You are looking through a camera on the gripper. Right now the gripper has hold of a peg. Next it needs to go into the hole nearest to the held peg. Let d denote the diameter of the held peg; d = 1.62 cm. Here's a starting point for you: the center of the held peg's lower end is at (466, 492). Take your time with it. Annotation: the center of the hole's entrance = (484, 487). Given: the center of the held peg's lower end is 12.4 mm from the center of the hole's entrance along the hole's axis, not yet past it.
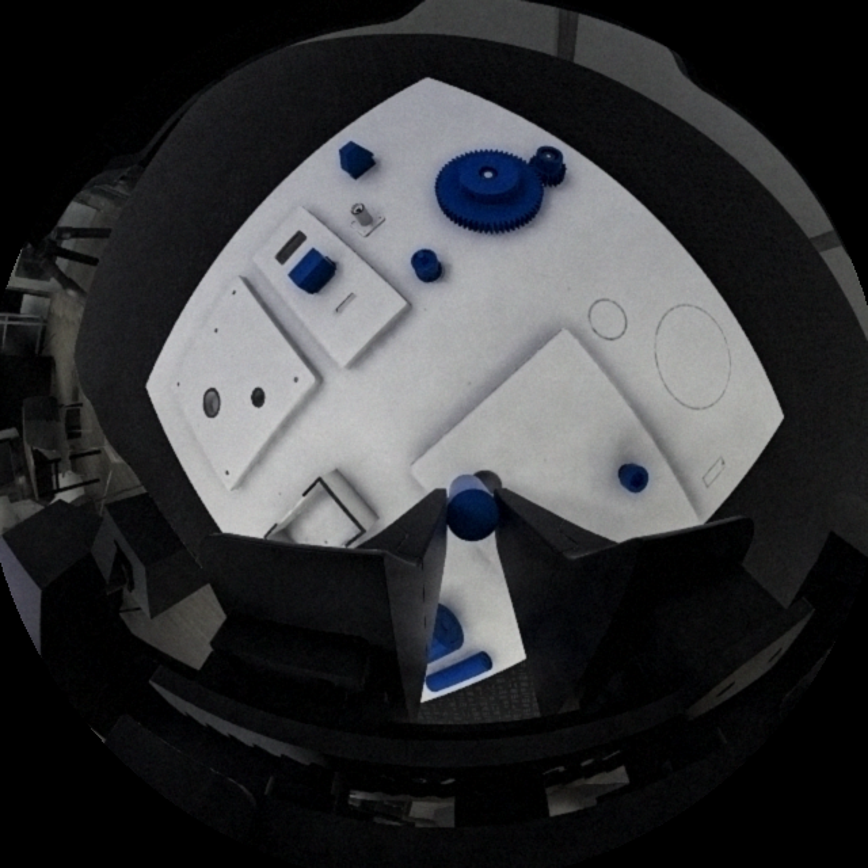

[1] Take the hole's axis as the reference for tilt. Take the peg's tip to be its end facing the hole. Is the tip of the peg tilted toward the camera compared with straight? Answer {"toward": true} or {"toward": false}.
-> {"toward": false}

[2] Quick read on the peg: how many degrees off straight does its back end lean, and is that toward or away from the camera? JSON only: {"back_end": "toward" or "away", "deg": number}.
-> {"back_end": "toward", "deg": 8.9}

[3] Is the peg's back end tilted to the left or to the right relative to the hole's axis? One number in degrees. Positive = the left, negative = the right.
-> -5.2

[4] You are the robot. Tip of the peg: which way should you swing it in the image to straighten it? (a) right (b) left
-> a

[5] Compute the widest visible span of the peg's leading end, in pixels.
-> 36 px

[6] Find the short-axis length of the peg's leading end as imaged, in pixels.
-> 35 px

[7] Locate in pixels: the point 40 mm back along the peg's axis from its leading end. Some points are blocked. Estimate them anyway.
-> (471, 509)

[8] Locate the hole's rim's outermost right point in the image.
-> (501, 489)

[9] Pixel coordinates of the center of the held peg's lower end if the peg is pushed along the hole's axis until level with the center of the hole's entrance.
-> (468, 485)

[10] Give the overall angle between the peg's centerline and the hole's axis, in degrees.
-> 10.3°
